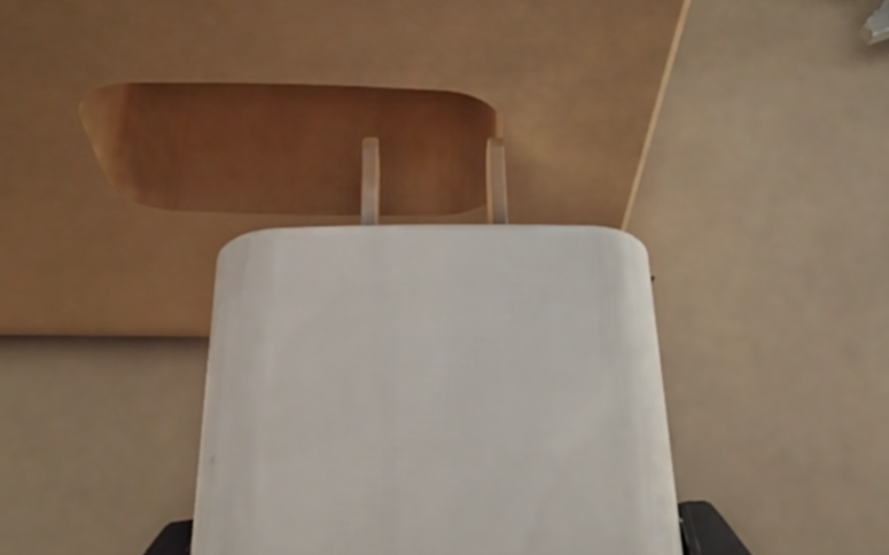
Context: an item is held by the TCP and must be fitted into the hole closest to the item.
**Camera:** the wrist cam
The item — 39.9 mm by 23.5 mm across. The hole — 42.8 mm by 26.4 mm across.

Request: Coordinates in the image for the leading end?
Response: (433,145)
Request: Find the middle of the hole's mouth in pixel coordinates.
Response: (300,155)
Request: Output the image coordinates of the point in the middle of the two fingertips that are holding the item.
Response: (438,518)
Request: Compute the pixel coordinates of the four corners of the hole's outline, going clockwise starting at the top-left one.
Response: (62,78), (507,89), (495,218), (120,212)
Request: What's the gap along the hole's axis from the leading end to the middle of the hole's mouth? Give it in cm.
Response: 0.13 cm
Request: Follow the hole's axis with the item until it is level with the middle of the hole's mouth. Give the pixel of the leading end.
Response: (433,134)
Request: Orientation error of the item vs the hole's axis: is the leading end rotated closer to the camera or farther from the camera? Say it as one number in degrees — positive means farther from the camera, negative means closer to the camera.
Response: 2
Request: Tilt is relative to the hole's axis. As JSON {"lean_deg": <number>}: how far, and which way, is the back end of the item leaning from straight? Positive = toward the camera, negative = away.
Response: {"lean_deg": 2}
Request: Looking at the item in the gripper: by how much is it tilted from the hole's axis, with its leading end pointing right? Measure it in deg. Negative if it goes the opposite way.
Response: -2
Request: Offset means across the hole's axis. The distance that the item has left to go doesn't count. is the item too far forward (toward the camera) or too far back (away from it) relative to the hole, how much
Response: too far forward, 5.6 mm
